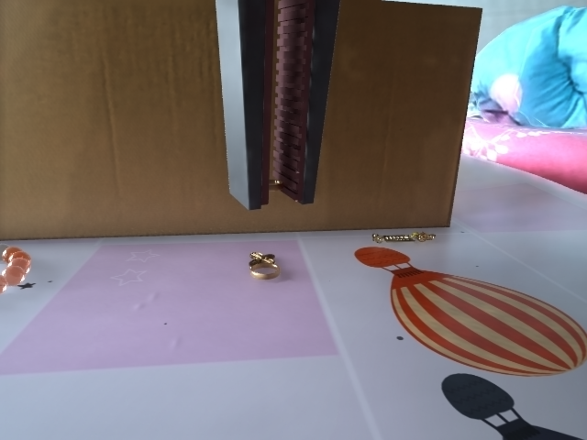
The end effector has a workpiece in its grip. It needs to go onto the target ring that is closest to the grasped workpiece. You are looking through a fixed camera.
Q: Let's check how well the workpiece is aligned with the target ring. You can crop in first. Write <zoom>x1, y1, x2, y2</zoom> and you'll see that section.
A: <zoom>200, 150, 350, 300</zoom>
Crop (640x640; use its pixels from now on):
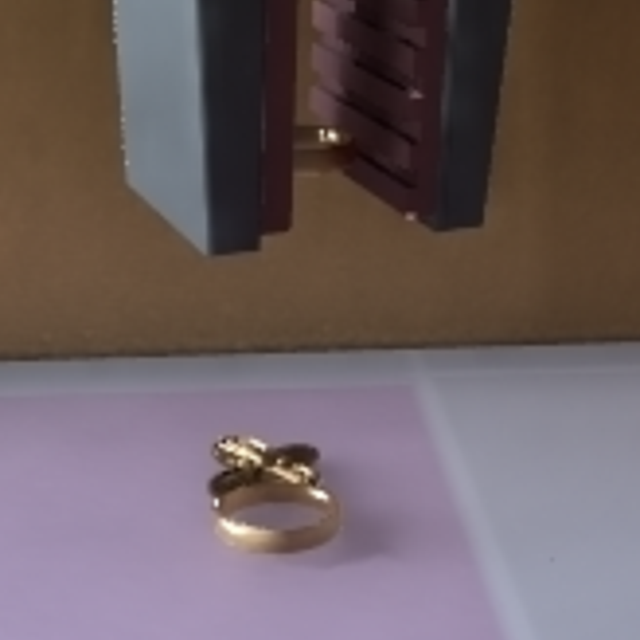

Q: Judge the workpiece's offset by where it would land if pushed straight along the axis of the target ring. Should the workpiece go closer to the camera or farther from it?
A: Closer

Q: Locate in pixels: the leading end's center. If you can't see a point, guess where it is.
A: [291, 161]

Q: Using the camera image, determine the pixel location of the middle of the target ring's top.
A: [274, 505]

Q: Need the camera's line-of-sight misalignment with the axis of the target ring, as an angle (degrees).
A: 66 degrees

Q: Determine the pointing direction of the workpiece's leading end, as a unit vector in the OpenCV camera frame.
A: [-0.02, 0.95, 0.30]

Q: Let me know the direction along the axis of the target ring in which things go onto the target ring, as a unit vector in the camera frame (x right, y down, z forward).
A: [-0.02, 0.95, 0.30]

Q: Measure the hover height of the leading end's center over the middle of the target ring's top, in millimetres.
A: 33.2 mm

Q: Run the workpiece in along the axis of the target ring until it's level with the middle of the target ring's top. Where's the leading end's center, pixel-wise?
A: [292, 492]
